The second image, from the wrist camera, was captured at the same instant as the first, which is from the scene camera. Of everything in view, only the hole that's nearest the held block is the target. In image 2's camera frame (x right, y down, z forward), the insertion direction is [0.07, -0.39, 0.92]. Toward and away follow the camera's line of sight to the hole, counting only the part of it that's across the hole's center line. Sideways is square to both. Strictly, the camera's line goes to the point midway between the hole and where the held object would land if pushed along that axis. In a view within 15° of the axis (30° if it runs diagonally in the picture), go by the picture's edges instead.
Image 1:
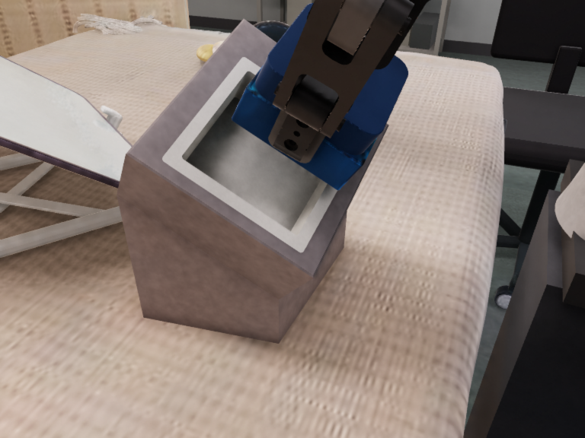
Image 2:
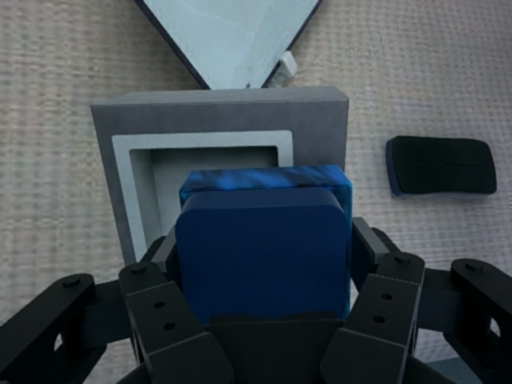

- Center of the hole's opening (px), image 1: (273, 147)
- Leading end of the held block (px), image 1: (311, 115)
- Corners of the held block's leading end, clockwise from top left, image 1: (285, 46), (380, 112), (340, 193), (229, 119)
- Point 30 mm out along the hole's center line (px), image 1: (297, 115)
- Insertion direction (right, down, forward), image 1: [-0.39, 0.36, 0.85]
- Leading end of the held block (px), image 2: (268, 233)
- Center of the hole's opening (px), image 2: (211, 214)
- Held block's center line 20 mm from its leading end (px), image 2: (270, 255)
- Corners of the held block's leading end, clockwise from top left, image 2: (189, 169), (344, 163), (337, 289), (202, 293)
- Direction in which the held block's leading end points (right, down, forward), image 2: [0.00, -0.35, 0.94]
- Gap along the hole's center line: 5.2 mm
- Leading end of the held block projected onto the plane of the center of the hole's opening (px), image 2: (269, 228)
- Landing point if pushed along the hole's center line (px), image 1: (307, 120)

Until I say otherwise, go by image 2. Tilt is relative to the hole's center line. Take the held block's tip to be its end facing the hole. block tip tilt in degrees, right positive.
-3

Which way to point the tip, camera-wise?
Toward the camera.

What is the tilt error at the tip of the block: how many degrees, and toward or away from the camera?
3° away from the camera
